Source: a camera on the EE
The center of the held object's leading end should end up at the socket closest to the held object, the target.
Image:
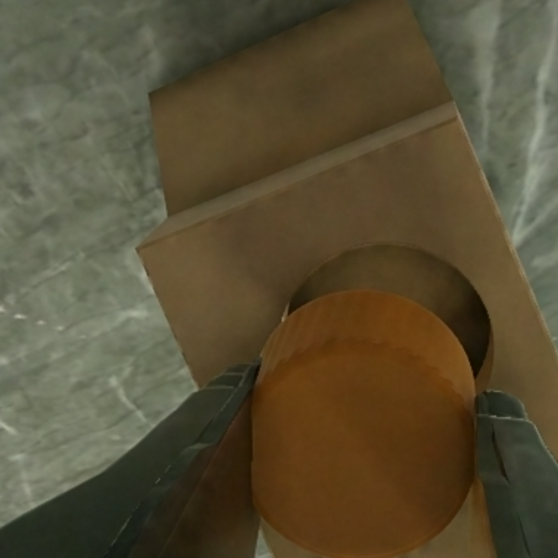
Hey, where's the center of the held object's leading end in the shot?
(363, 395)
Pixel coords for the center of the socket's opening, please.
(386, 348)
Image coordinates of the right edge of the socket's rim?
(493, 361)
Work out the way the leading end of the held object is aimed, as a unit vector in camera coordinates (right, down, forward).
[0.04, -0.18, 0.98]
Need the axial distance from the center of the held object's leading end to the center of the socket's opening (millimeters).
10.4
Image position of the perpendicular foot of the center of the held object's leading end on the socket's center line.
(383, 375)
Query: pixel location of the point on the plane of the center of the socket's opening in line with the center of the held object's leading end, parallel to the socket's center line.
(367, 367)
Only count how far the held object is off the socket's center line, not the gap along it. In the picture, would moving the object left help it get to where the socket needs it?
No
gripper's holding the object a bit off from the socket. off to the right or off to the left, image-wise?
to the left
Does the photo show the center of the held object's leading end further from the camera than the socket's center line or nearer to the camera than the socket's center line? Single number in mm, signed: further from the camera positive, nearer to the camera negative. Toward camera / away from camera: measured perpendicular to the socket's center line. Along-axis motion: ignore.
2.9
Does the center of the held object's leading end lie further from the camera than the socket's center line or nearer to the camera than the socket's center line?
Further
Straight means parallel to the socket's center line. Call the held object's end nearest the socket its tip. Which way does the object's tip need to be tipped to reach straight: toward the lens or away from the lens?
Away from the lens, by 5°.
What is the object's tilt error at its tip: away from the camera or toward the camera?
The tip is off by 5° toward the camera.
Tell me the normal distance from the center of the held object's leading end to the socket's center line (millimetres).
3.7
